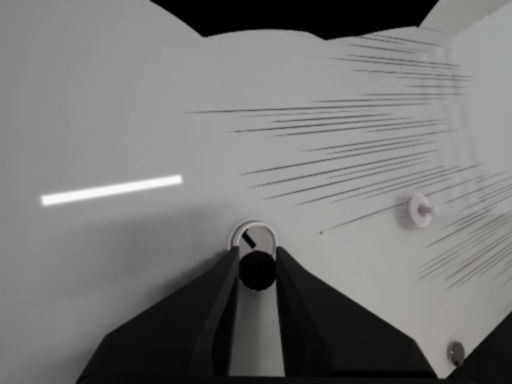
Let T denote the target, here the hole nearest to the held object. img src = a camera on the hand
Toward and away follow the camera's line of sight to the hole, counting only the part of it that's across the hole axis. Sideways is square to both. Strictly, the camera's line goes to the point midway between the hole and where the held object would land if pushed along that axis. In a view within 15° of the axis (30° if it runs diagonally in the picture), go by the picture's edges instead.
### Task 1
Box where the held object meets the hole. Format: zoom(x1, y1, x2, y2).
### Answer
zoom(200, 210, 340, 350)
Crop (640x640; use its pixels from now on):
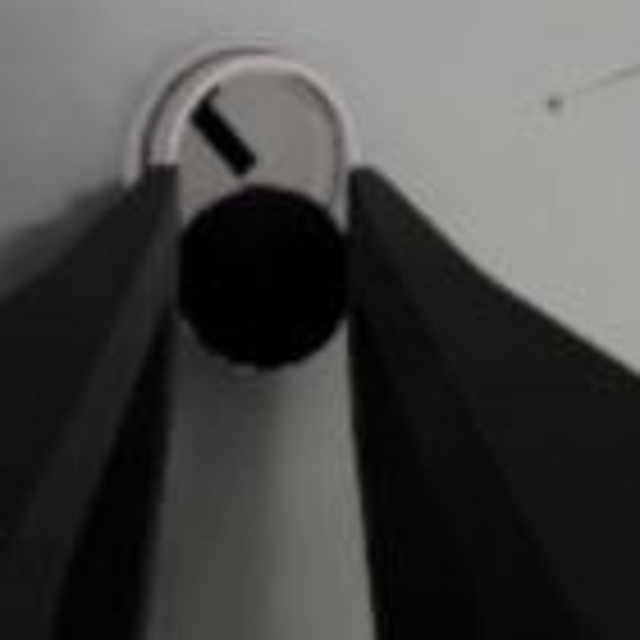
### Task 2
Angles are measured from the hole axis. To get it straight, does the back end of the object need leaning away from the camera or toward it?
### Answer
Away from the camera
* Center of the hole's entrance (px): [265, 163]
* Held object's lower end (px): [262, 271]
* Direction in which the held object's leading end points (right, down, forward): [0.00, 0.15, 0.99]
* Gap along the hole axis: 0.005 m
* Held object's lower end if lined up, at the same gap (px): [282, 167]
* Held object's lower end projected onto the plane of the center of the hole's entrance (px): [246, 264]
